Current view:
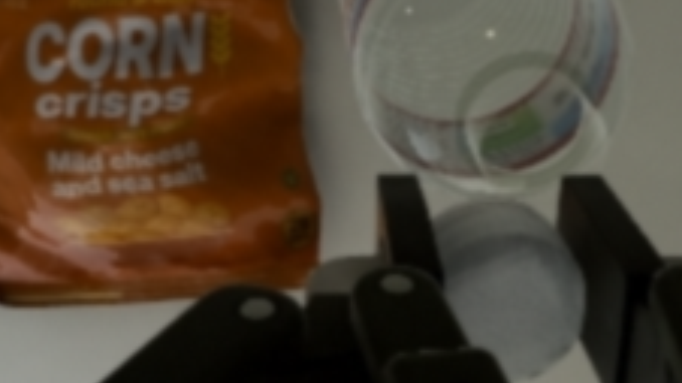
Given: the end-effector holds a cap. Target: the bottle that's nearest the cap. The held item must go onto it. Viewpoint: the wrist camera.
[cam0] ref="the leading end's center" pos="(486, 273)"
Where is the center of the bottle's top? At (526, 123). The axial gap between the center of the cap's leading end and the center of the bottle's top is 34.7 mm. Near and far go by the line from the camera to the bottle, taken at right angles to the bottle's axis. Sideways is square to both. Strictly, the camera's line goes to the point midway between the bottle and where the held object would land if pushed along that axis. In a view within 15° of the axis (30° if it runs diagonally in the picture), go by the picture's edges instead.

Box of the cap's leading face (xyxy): [404, 197, 567, 345]
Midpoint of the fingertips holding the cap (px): (483, 222)
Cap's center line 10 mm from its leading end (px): (498, 300)
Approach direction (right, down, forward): [-0.05, -0.38, 0.92]
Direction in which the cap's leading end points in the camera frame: [-0.05, -0.29, 0.95]
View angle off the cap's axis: 28 degrees
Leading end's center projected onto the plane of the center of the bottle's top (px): (452, 185)
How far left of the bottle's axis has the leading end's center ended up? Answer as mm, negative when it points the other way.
19
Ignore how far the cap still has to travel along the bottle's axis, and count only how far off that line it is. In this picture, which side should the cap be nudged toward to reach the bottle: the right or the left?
It should be nudged toward the right.
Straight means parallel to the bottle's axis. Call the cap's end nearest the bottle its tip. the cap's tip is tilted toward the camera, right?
no
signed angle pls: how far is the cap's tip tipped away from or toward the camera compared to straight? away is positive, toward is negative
+5°
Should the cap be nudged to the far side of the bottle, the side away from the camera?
No
